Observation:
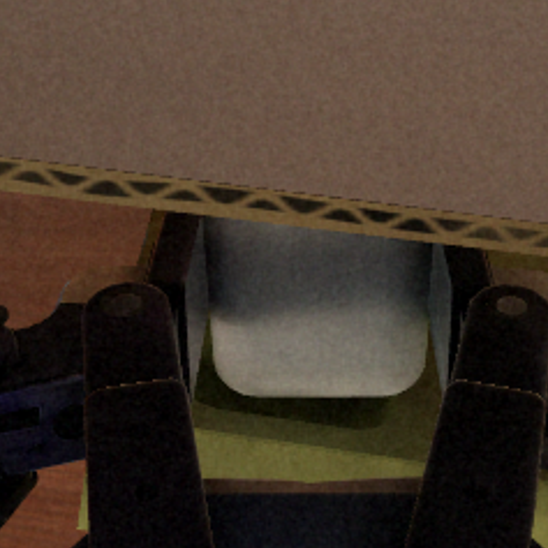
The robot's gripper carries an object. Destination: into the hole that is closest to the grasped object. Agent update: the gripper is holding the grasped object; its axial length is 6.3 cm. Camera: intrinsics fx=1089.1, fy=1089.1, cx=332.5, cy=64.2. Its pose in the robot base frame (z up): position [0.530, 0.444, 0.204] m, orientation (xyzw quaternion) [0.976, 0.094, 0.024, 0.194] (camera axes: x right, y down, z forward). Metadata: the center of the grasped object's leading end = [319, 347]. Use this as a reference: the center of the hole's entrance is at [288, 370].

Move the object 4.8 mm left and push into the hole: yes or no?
No. Swing the object's rear end 9 degrees right and 14 degrees farther from the camera, pivoting on its leading end. Then make that move, and push it straight in.
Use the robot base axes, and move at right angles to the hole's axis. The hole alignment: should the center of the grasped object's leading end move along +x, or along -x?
-x
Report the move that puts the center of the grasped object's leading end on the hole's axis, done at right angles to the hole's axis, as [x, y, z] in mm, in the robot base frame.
[-4.6, 0.0, -1.8]
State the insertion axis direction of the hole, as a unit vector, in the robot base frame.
[0.00, -1.00, 0.00]
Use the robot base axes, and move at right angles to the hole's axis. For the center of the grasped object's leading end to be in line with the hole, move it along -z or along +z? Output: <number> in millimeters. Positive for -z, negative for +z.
1.8
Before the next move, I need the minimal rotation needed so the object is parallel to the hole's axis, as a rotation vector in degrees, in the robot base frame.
[-13, 0, -11]
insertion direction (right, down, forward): [-0.19, 0.91, 0.37]
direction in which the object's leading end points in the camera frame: [0.00, 0.81, 0.58]
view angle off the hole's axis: 52 degrees
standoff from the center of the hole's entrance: 7.8 mm
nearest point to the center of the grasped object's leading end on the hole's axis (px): [295, 337]
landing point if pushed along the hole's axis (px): [312, 380]
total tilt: 17 degrees
